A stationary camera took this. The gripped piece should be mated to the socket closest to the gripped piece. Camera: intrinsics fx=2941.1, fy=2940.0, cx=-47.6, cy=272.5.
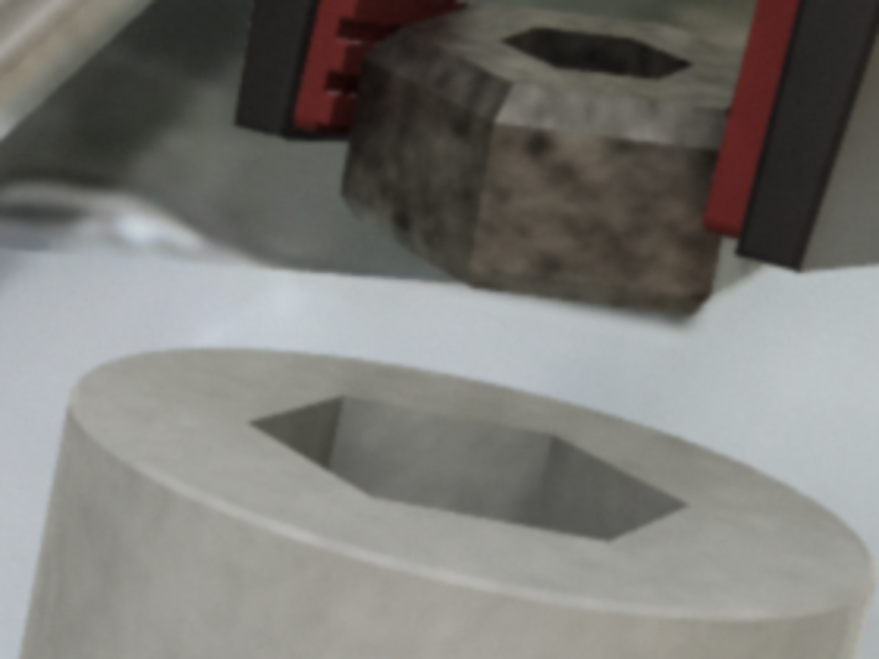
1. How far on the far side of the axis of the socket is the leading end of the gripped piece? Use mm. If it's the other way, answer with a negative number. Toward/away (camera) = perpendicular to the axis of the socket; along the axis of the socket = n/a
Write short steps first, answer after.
Leading end at (560, 245), socket at (467, 463)
Gap along the axis ≈ 19.1 mm
Pushed straight in, it lands at (508, 477)
Its miss has a component of 3.9 px to the near side
Scale that way ≈ 3.03 px/mm
Offset = 3.9 / 3.03 = 1.3 mm
So: -1.3
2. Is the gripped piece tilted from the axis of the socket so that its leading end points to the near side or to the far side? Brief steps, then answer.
If it were straight, the gripped piece would be seen about 81° from end-on
It's seen about 74° from end-on
Its rear end leans 81 - 74 = 7° to the near side, so its leading end points to the far side
So: far side
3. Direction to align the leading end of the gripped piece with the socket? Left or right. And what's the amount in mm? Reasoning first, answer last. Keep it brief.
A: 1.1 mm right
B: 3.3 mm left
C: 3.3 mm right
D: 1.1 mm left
Leading end at (560, 245), socket at (467, 463)
Gap along the axis ≈ 19.1 mm
Pushed straight in, it lands at (508, 477)
Its miss has a component of 42.7 px right
Scale that way ≈ 12.82 px/mm
Offset = 42.7 / 12.82 = 3.3 mm
So: B
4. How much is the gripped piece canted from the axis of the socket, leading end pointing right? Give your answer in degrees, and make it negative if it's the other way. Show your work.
Leading end at (560, 245)
10 mm back along its center line: (583, 121)
If it were straight, that would be at (589, 120)
The difference has a component of 5.5 px left
At about 13.27 px/mm, that's 5.5 / 13.27 = 0.4 mm
Its rear end leans asin(0.4 / 10) = 2° that way, so its leading end points right
So: 2
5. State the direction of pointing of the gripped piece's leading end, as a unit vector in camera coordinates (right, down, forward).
[-0.11, 0.94, 0.32]
